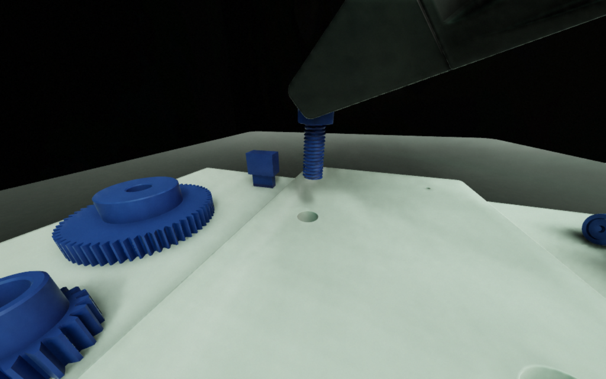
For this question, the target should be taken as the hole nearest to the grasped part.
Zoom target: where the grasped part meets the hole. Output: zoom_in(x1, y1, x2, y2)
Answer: zoom_in(260, 110, 430, 280)
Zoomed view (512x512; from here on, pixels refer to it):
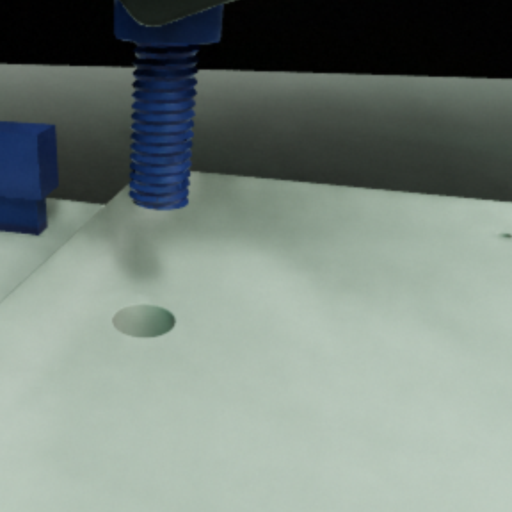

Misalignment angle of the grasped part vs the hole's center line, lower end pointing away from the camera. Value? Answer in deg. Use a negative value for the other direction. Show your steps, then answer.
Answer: If it were straight, the grasped part would be seen about 70° from end-on
It's seen about 70° from end-on
Its top leans 70 - 70 = 0°
Answer: 0

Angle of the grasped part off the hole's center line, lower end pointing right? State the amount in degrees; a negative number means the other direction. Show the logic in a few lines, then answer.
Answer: Lower end at (158, 199)
20 mm back along its center line: (166, 38)
If it were straight, that would be at (162, 38)
The difference has a component of 4.9 px right
At about 8.53 px/mm, that's 4.9 / 8.53 = 0.6 mm
Its top leans asin(0.6 / 20) = 2° that way, so its lower end points left
Answer: -2

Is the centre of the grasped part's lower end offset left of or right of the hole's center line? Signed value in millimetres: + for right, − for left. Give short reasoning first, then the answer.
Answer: Lower end at (158, 199), hole at (143, 319)
Gap along the axis ≈ 18.7 mm
Pushed straight in, it lands at (155, 321)
Its miss has a component of 11.9 px right
Scale that way ≈ 6.85 px/mm
Offset = 11.9 / 6.85 = 1.7 mm
Answer: 1.7

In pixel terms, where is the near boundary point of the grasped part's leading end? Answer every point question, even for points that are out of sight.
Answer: (158, 210)

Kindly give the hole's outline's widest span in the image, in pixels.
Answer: 61 px

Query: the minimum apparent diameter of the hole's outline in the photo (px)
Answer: 33 px

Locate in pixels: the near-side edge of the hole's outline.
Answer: (143, 336)

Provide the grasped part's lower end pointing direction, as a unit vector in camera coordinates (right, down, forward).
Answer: [-0.03, 0.91, 0.41]
